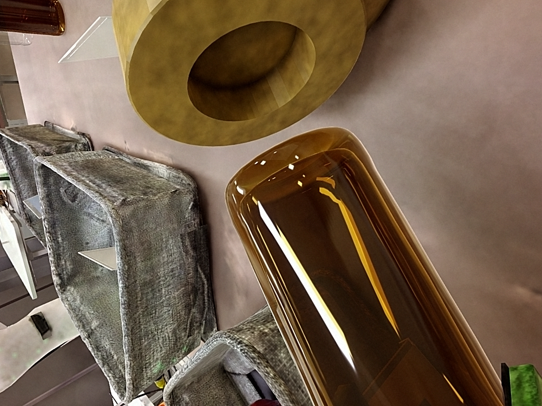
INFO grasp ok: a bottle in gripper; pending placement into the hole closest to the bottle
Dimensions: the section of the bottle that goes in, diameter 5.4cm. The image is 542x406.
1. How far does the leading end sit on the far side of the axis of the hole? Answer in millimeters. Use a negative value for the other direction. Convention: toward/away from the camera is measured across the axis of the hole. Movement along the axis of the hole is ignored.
0
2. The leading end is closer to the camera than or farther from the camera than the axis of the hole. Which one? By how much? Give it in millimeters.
0 mm
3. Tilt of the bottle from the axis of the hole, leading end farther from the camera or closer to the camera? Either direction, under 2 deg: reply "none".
closer
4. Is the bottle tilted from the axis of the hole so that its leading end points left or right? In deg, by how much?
4 deg left
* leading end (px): x=285, y=162
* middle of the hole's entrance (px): x=253, y=79
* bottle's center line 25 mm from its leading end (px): x=316, y=223
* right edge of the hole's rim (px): x=316, y=52
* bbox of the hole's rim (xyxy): [187, 20, 315, 121]
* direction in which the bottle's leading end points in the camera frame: [-0.42, -0.87, 0.25]
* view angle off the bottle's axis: 73 deg
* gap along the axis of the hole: 40 mm
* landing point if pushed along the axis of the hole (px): x=252, y=81
